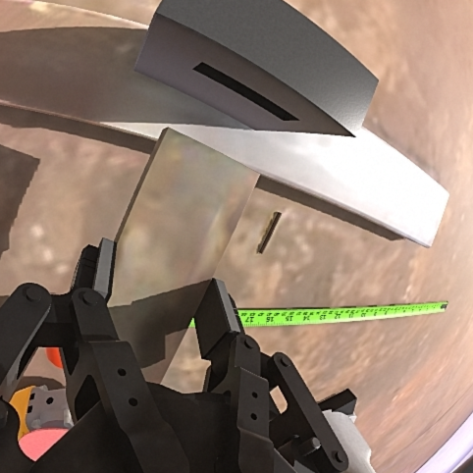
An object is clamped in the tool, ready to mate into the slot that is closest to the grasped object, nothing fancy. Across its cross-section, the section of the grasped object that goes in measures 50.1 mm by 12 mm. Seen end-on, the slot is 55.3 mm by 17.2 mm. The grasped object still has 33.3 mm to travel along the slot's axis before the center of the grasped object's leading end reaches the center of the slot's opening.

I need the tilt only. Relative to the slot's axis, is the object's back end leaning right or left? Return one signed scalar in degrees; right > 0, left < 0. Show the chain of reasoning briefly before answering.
Leading end at (212, 151)
50 mm back along its center line: (170, 247)
If it were straight, that would be at (169, 245)
The difference has a component of 1.7 px right
At about 2.06 px/mm, that's 1.7 / 2.06 = 0.8 mm
Its back end leans asin(0.8 / 50) = 1° that way, so its leading end points left
So: 1

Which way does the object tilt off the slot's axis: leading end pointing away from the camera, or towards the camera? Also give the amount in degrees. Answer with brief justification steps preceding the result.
Leading end at (212, 151)
50 mm back along its center line: (170, 247)
If it were straight, that would be at (169, 245)
The difference has a component of 2.4 px towards the camera
At about 0.52 px/mm, that's 2.4 / 0.52 = 4.6 mm
Its back end leans asin(4.6 / 50) = 5° that way, so its leading end points away from the camera
So: away, 5°
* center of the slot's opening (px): (247, 93)
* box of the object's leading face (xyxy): [162, 126, 260, 173]
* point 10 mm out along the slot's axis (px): (239, 110)
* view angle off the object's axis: 80°
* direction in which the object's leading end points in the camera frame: [0.40, -0.90, -0.15]
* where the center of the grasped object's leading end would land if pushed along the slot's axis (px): (241, 90)
